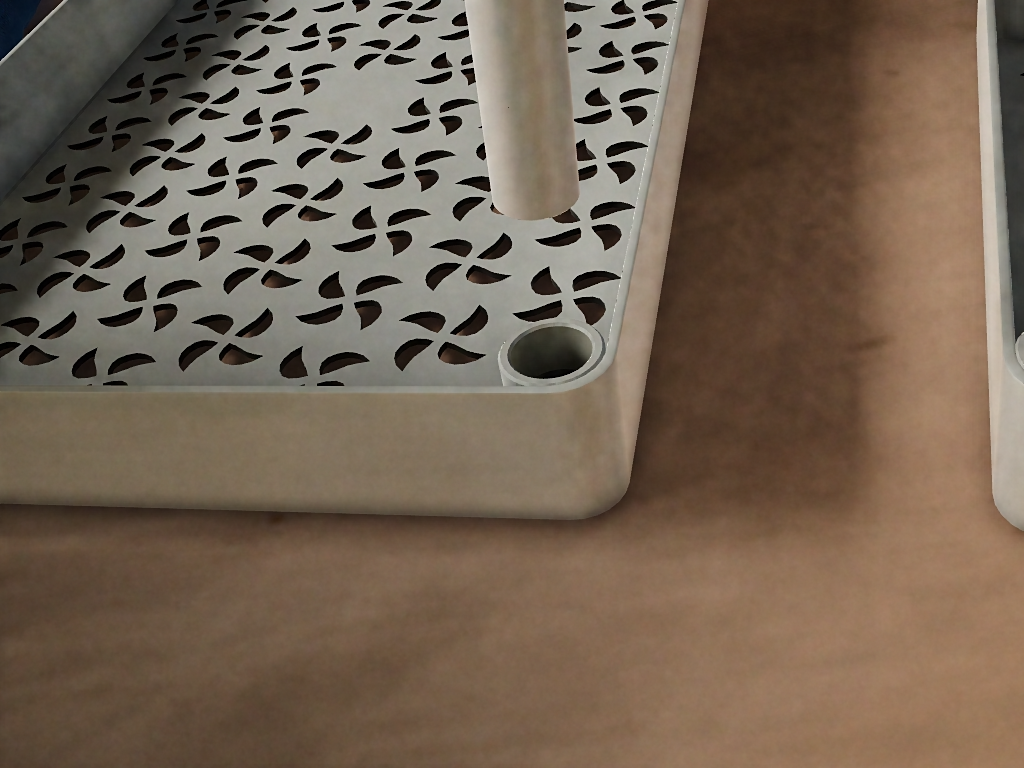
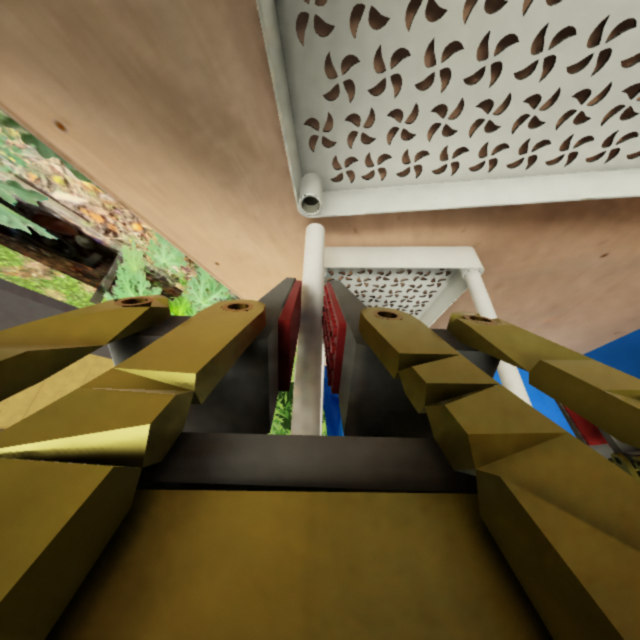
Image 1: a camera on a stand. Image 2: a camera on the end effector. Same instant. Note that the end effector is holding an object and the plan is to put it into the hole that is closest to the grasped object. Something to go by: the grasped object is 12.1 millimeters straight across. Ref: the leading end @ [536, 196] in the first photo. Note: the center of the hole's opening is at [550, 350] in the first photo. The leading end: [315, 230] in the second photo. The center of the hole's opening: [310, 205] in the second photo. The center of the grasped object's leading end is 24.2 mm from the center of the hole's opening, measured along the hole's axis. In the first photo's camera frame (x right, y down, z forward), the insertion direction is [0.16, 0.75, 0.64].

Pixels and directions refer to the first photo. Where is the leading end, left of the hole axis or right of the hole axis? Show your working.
Leading end at [536, 196], hole at [550, 350]
Gap along the axis ≈ 24.2 mm
Pushed straight in, it lands at [560, 332]
Its miss has a component of 12.1 px right
Scale that way ≈ 6.67 px/mm
Offset = 12.1 / 6.67 = 1.8 mm
Answer: Right
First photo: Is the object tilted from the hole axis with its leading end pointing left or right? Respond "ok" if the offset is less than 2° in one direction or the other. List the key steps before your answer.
Leading end at [536, 196]
10 mm back along its center line: [529, 133]
If it were straight, that would be at [525, 133]
The difference has a component of 4.0 px right
At about 7.5 px/mm, that's 4.0 / 7.5 = 0.5 mm
Its rear end leans asin(0.5 / 10) = 3° that way, so its leading end points left
Answer: Left
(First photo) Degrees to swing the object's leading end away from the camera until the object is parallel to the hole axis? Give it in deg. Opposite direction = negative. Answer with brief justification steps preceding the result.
Leading end at [536, 196]
10 mm back along its center line: [529, 133]
If it were straight, that would be at [525, 133]
The difference has a component of 1.0 px toward the camera
At about 3.65 px/mm, that's 1.0 / 3.65 = 0.3 mm
Its rear end leans asin(0.3 / 10) = 2° that way, so its leading end points away from the camera
Answer: -2
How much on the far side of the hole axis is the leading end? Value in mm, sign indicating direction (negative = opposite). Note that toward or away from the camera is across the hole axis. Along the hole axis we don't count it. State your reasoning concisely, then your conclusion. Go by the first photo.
The first photo: leading end at [536, 196], hole at [550, 350]
The second photo: leading end at [315, 230], hole at [310, 205]
Let g be the gap along the axis, d the offset away from the first photo's camera, and s the offset to the right in the first photo
s ≈ 1.8 mm
In the first photo it looks 21.3 mm out along the axis: 0.78 g + 0.62 d = 21.3
In the second photo it looks 4.2 mm across the axis (right is positive): 0.9 d + 0.44 s = 4.2
Solving: g = 24.3 mm, d = 3.8 mm
Answer: 3.8
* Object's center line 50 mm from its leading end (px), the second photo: [312, 298]
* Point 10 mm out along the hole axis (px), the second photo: [309, 215]
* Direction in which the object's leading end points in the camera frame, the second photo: [0.03, -0.91, 0.41]
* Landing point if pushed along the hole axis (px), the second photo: [316, 206]
